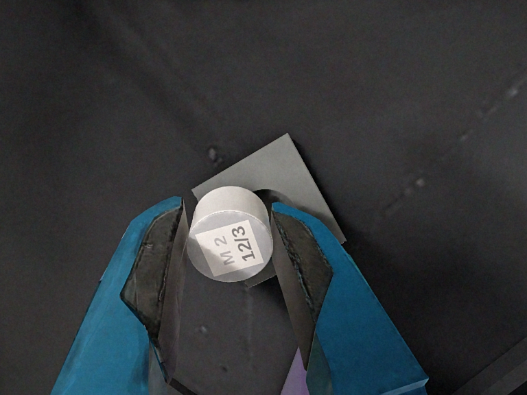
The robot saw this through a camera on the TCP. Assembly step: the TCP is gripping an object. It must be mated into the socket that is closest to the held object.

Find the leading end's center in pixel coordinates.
(231, 220)
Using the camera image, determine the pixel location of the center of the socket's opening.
(265, 224)
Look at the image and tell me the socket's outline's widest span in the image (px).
70 px
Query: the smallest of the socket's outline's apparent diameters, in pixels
68 px
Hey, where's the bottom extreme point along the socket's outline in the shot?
(265, 257)
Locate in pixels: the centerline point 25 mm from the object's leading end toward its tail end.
(230, 246)
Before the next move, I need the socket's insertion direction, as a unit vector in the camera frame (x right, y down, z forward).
[0.14, -0.13, 0.98]
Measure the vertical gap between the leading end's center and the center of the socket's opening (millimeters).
19.1 mm
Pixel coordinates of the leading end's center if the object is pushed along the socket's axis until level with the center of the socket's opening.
(239, 214)
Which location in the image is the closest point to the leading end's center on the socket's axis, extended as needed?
(260, 232)
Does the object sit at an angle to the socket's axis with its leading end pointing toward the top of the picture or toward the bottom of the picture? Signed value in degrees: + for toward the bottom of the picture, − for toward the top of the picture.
-16
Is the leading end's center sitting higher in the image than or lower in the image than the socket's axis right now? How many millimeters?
higher, 5.9 mm
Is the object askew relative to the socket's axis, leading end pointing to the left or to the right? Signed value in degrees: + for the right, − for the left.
-14
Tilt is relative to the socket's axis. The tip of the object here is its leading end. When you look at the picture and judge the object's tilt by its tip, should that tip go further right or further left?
The tip should go further right.
